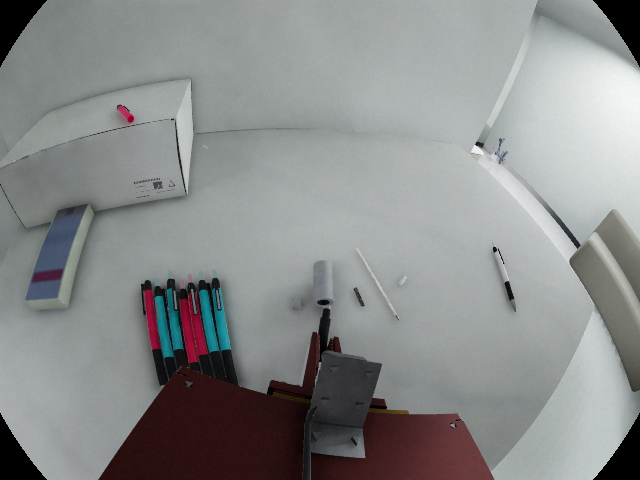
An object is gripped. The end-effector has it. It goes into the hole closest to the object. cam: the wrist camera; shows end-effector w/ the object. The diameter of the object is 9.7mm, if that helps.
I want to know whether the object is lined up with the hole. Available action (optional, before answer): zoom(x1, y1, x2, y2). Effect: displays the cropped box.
zoom(270, 290, 370, 390)
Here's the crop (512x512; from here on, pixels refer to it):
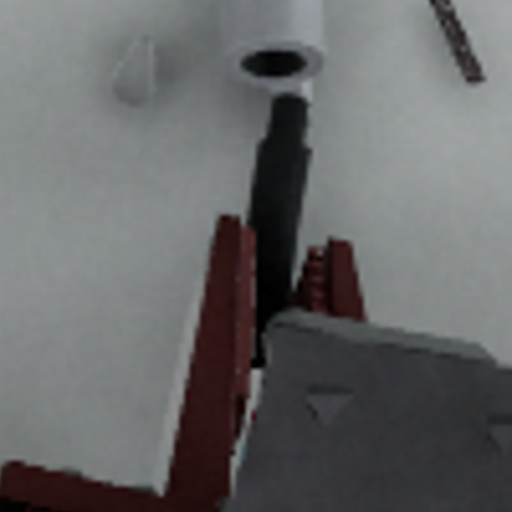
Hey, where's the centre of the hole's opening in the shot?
(274, 64)
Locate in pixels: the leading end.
(291, 101)
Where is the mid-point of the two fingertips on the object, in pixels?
(268, 283)
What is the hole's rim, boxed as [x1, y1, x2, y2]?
[245, 51, 302, 76]
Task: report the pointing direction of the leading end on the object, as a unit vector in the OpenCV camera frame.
[0.14, -0.78, 0.61]
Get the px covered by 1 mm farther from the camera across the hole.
2.5
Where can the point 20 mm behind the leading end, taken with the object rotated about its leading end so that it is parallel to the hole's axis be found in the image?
(294, 206)
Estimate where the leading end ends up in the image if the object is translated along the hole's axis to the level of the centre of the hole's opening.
(289, 50)
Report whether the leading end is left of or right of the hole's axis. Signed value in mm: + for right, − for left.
+2.9
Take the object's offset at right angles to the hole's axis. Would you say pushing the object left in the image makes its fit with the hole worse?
No
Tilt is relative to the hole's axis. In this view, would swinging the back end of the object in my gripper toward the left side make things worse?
Yes
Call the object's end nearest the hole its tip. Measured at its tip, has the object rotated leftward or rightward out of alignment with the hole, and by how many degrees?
Rightward, 9°
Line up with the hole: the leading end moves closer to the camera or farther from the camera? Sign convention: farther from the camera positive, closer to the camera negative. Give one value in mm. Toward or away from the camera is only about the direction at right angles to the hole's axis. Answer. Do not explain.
+5.2
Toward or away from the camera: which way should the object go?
Away from the camera
